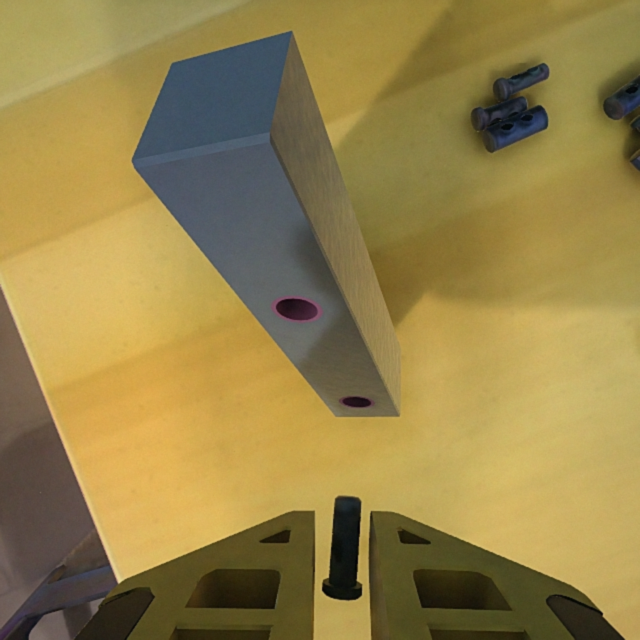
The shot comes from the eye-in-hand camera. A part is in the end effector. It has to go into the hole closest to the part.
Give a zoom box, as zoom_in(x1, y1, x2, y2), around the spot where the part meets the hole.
zoom_in(140, 300, 480, 640)
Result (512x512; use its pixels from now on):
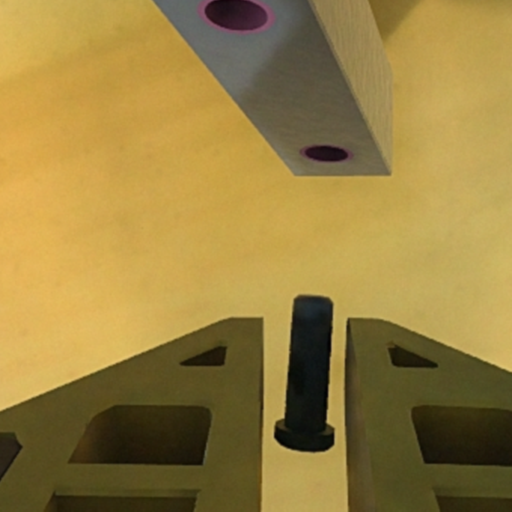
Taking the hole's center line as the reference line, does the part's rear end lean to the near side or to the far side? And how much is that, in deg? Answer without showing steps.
far side, 14.4°
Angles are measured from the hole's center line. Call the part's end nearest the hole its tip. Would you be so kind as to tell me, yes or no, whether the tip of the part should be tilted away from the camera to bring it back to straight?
Yes
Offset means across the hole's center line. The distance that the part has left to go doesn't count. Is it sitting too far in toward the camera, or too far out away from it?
Too far in toward the camera
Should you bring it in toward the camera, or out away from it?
Out away from it
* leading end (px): [313, 296]
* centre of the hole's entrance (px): [326, 154]
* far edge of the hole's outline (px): [326, 161]
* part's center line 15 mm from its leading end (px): [304, 427]
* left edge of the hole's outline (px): [304, 152]
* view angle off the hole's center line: 70.0°
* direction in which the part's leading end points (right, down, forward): [0.09, -0.96, 0.26]
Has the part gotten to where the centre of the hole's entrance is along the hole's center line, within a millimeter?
no
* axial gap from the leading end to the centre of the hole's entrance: 20.5 mm
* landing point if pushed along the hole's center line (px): [323, 143]
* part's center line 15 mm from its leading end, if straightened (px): [305, 431]
